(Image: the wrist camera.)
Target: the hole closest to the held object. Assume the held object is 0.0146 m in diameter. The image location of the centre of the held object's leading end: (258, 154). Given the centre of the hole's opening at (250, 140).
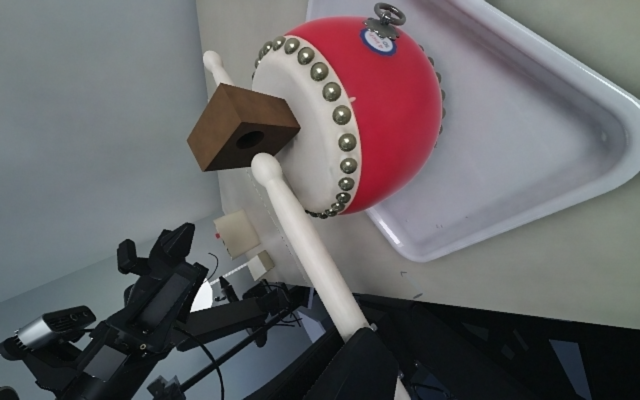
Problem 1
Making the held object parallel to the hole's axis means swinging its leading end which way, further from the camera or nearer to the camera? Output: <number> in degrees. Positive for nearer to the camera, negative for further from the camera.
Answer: 1
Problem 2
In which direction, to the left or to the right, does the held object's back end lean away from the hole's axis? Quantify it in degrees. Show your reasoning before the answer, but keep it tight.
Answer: Leading end at (258, 154)
50 mm back along its center line: (304, 238)
If it were straight, that would be at (303, 238)
The difference has a component of 0.9 px to the right
At about 2.0 px/mm, that's 0.9 / 2.0 = 0.4 mm
Its back end leans asin(0.4 / 50) = 0° that way
Final answer: 0°
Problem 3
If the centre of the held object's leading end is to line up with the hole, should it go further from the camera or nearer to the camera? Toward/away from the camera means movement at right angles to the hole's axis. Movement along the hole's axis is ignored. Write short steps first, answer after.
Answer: Leading end at (258, 154), hole at (250, 140)
Gap along the axis ≈ 6.5 mm
Pushed straight in, it lands at (252, 144)
Its miss has a component of 4.5 px further from the camera
Scale that way ≈ 0.9 px/mm
Offset = 4.5 / 0.9 = 5.0 mm
Final answer: nearer
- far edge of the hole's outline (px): (253, 146)
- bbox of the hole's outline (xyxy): [235, 130, 264, 149]
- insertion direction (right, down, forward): [-0.49, -0.87, 0.09]
